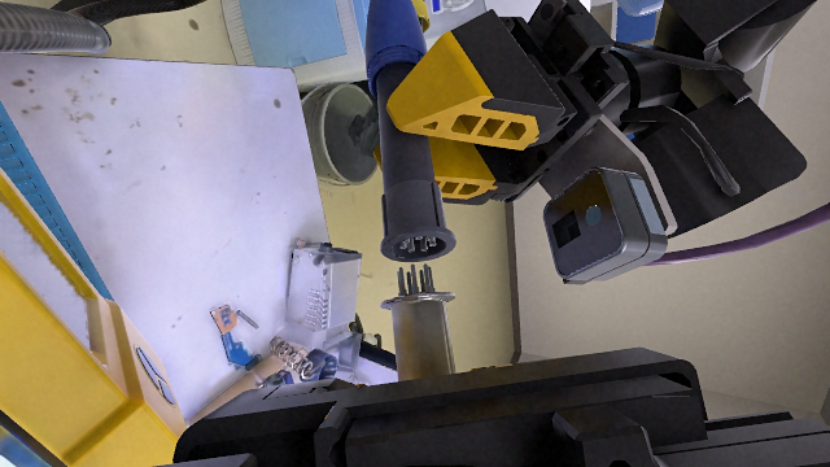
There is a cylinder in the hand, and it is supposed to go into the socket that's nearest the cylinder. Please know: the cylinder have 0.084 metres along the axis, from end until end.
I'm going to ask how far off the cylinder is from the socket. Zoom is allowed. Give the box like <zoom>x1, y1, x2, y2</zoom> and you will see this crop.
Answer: <zoom>320, 220, 510, 410</zoom>
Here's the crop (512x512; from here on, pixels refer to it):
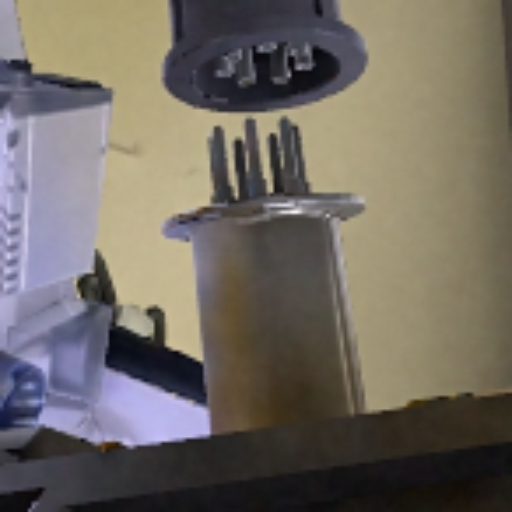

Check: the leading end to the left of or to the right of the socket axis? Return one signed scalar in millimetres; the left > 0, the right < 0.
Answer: 3

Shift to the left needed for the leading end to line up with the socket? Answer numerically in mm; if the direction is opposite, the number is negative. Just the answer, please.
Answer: -3

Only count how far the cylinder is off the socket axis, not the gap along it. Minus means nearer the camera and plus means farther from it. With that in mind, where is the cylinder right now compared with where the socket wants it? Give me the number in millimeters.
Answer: +4 mm

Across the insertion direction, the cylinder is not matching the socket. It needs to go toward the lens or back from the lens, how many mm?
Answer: Toward the lens, 4 mm.

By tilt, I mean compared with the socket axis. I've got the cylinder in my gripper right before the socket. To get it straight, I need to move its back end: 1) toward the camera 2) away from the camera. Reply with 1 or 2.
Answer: 1

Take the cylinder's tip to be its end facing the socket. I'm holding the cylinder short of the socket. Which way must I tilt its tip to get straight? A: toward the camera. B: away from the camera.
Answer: B

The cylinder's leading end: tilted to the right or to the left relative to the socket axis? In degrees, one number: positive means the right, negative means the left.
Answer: -1
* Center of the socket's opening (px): (266, 75)
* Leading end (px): (252, 127)
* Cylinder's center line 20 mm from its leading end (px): (269, 267)
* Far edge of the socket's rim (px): (268, 102)
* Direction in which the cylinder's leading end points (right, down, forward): [-0.12, -0.94, 0.33]
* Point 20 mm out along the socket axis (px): (280, 210)
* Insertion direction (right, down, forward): [-0.10, -0.90, 0.43]
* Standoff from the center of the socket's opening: 6 mm
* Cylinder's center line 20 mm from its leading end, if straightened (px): (266, 265)
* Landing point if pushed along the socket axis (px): (248, 87)
